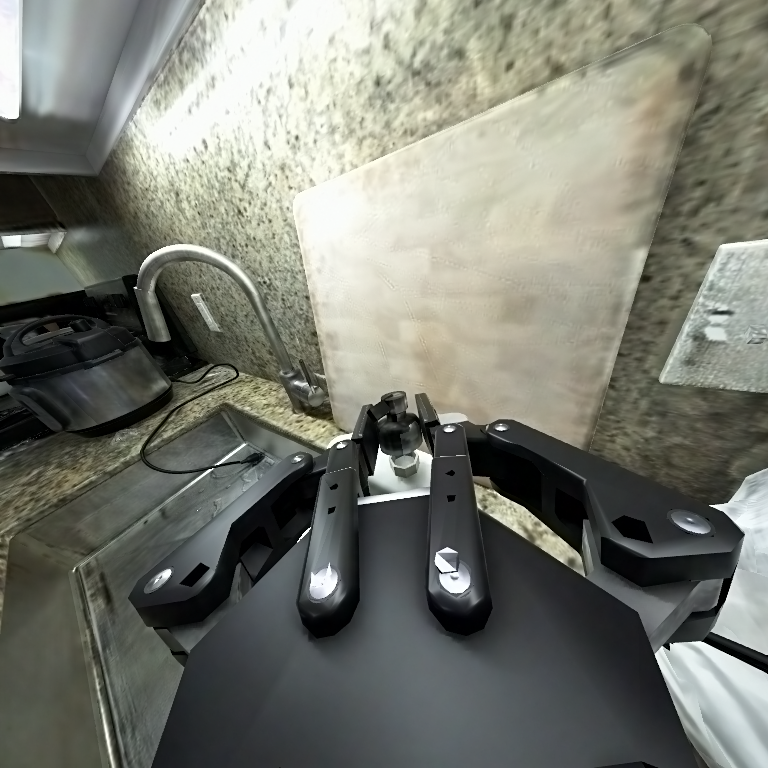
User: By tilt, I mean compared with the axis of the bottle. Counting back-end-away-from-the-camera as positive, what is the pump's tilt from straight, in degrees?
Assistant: 15.7 degrees

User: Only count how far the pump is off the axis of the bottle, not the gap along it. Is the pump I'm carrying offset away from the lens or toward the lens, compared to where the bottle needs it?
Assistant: It's offset toward the lens.

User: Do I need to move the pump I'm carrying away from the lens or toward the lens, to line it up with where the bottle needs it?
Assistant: I need to move it away from the lens.
